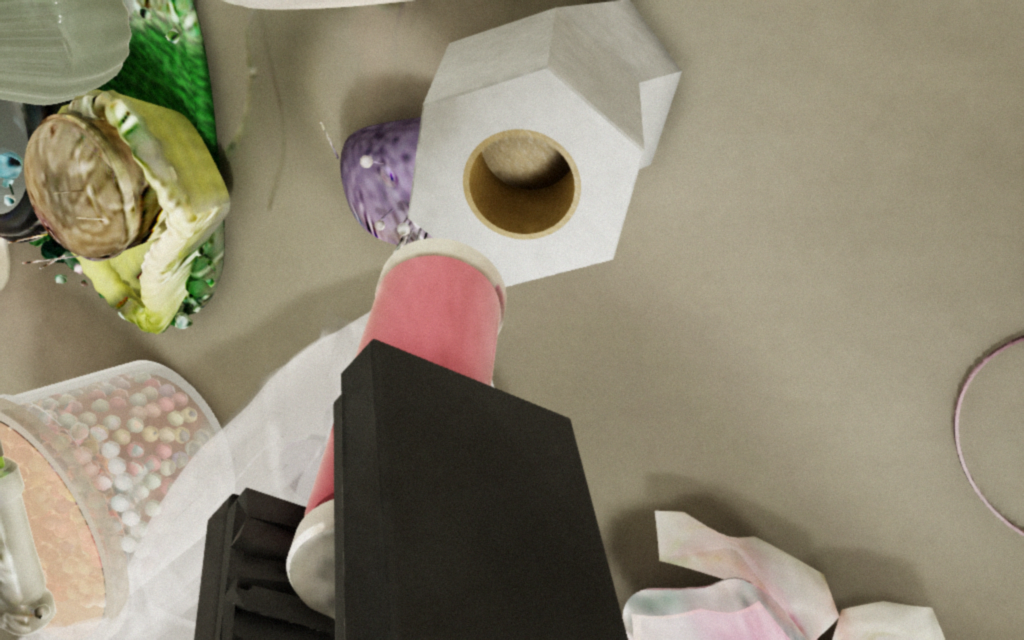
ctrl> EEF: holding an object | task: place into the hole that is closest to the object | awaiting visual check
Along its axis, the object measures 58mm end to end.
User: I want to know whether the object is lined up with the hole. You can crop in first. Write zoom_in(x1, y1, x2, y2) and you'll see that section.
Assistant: zoom_in(270, 0, 710, 440)
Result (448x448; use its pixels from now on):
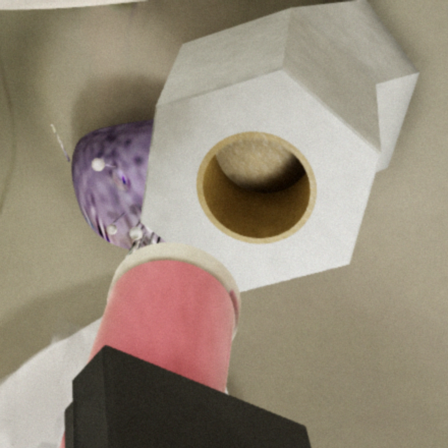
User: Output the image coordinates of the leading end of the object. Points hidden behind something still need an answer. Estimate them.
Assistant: [176, 297]
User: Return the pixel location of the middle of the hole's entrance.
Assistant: [256, 189]
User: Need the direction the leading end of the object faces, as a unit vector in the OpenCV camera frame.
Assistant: [0.07, -0.59, 0.80]
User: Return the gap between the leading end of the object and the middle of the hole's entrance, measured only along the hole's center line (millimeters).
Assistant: 54 mm
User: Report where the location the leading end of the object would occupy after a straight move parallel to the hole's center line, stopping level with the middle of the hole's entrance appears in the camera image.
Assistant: [214, 155]
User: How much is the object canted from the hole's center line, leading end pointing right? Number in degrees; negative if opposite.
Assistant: -1
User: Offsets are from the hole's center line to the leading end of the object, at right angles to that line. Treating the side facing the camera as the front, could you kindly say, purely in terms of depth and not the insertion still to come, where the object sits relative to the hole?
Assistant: In front of it
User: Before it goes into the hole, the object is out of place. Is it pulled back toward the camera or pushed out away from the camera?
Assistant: Pulled back
